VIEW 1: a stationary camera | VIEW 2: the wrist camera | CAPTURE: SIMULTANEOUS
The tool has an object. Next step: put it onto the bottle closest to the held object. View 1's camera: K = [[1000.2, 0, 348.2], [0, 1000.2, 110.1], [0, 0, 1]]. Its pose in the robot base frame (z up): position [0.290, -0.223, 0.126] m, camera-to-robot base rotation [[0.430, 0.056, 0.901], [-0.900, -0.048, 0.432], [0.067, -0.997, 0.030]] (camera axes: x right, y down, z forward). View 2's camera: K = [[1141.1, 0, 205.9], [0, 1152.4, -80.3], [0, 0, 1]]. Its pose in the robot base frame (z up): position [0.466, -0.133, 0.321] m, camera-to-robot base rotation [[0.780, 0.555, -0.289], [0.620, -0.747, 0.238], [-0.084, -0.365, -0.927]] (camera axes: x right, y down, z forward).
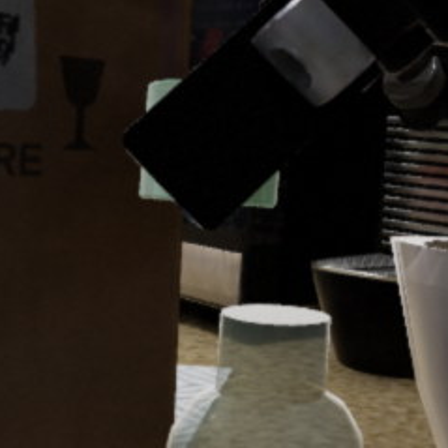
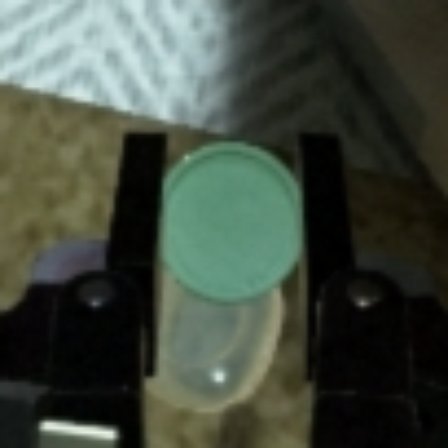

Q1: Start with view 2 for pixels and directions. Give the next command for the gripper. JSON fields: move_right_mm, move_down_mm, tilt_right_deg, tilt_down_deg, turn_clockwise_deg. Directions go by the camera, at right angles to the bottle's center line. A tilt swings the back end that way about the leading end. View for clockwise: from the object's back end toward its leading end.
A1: {"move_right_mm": -8.4, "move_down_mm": 12.3, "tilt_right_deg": -4, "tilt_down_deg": -1, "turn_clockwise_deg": 0}
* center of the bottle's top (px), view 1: [275, 314]
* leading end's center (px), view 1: [208, 202]
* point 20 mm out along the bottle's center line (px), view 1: [283, 198]
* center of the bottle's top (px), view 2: [190, 311]
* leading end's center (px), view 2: [228, 232]
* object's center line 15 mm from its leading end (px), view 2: [229, 223]
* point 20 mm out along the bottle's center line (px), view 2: [179, 305]
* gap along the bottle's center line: 18.1 mm
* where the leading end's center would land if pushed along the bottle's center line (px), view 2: [234, 243]
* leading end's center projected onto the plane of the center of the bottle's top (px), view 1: [200, 303]
